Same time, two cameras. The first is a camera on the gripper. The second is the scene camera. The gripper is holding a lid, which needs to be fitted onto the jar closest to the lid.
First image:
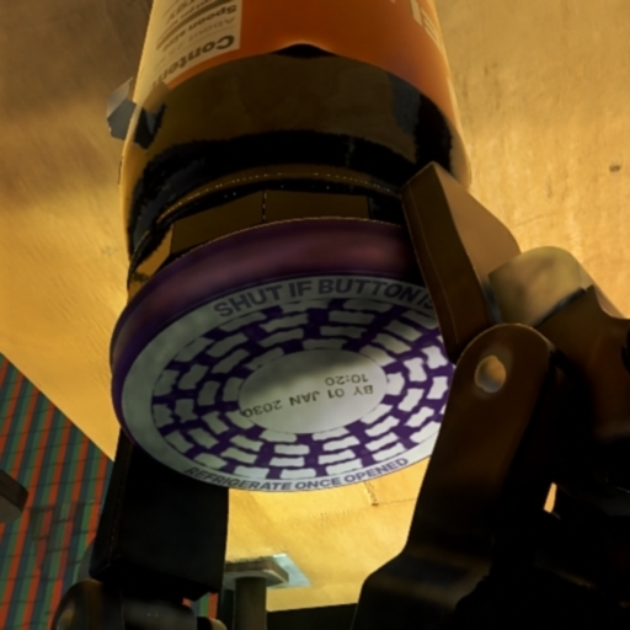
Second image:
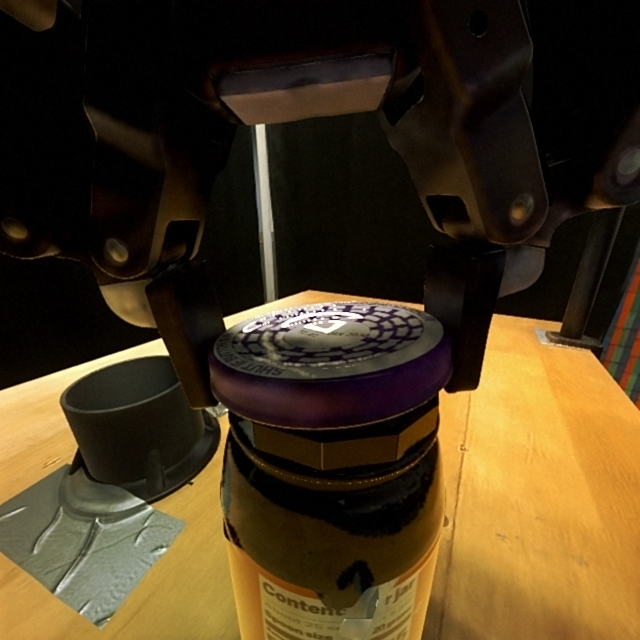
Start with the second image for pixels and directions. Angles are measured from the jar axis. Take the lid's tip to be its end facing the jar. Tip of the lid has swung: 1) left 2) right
2
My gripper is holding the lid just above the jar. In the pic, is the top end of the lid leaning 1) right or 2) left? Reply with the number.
2
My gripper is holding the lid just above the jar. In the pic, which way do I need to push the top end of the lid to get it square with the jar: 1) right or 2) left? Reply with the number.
1
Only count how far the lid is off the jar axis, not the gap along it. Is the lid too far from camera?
Yes
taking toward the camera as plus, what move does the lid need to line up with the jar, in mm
+1.2 mm
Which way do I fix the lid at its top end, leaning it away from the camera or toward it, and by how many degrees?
Toward the camera, 2°
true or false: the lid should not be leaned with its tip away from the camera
false
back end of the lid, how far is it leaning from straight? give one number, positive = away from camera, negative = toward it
+2°
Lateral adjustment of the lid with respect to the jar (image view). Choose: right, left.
Right
